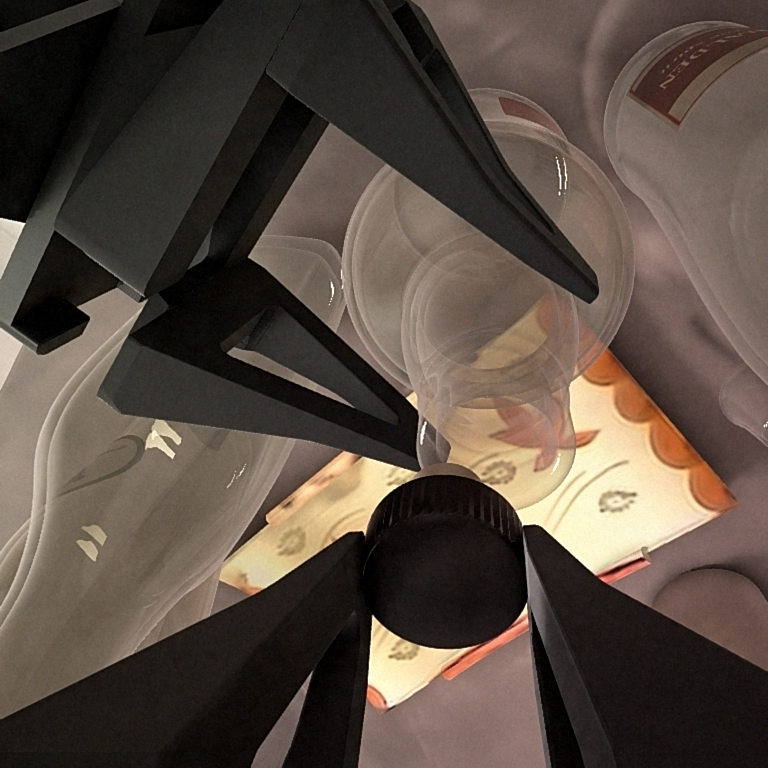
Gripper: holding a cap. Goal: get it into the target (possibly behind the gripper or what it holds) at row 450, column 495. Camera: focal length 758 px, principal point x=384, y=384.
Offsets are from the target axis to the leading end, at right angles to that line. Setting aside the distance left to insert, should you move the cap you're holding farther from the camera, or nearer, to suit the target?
Nearer
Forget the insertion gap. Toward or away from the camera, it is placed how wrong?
Too far away from the camera
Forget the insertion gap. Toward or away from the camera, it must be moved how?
Toward the camera
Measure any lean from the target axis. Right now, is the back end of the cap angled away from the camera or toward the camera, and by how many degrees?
Toward the camera, 2 degrees
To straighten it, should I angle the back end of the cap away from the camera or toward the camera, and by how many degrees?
Away from the camera, 2 degrees
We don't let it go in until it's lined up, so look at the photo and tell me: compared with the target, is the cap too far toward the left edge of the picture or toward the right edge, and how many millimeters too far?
Toward the left edge, 9.4 mm
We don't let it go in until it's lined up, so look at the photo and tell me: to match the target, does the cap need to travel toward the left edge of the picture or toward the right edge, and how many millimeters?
Toward the right edge, 9.4 mm
